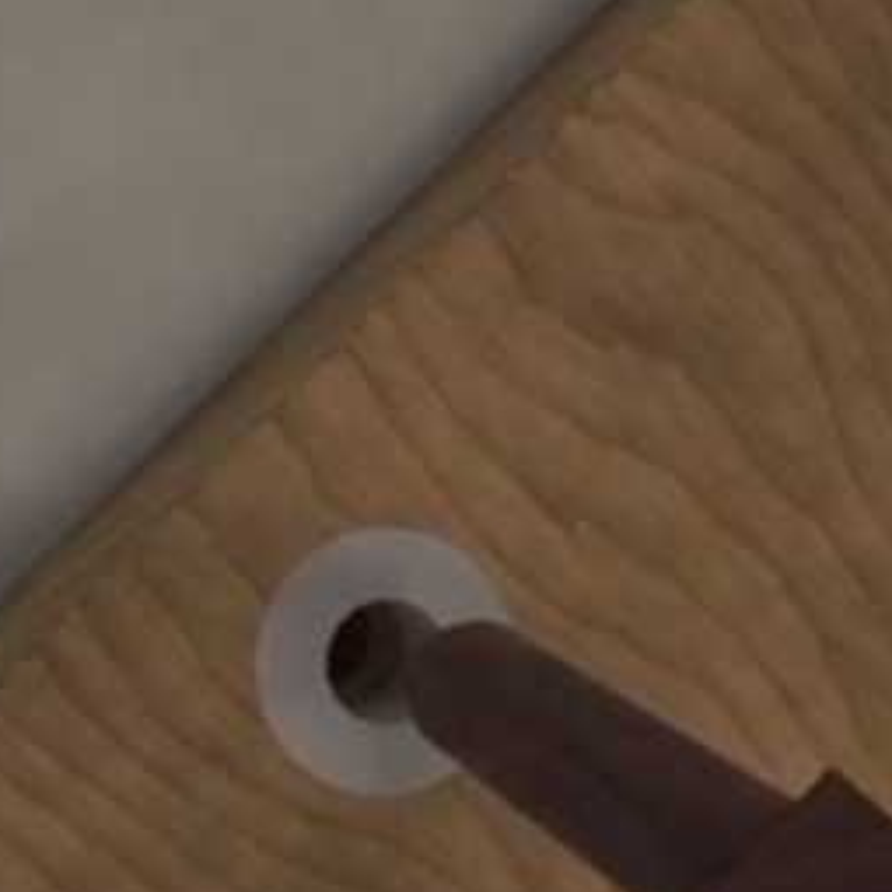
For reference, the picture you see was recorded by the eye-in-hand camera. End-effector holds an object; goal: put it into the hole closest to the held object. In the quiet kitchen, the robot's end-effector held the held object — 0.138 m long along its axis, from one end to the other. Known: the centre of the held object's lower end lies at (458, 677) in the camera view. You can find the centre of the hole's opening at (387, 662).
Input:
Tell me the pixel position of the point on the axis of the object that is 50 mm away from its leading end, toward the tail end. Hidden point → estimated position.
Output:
(714, 852)

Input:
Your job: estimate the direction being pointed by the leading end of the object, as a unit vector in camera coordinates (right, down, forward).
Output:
[-0.43, -0.27, 0.86]

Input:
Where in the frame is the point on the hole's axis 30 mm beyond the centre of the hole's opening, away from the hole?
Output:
(503, 704)

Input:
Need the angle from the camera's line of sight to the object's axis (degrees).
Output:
23°

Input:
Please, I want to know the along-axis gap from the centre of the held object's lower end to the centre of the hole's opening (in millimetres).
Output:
28.0 mm

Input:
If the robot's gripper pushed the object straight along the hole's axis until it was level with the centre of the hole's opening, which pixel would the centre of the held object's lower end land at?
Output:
(354, 641)

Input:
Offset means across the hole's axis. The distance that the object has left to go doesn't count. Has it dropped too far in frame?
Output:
No

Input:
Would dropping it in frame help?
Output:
Yes

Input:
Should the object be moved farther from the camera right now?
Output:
Yes

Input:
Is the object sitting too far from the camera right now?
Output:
No

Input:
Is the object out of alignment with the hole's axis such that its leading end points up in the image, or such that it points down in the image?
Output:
Up

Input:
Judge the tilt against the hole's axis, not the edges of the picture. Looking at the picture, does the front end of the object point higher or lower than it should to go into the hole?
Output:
higher

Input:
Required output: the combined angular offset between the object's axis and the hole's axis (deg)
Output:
6°
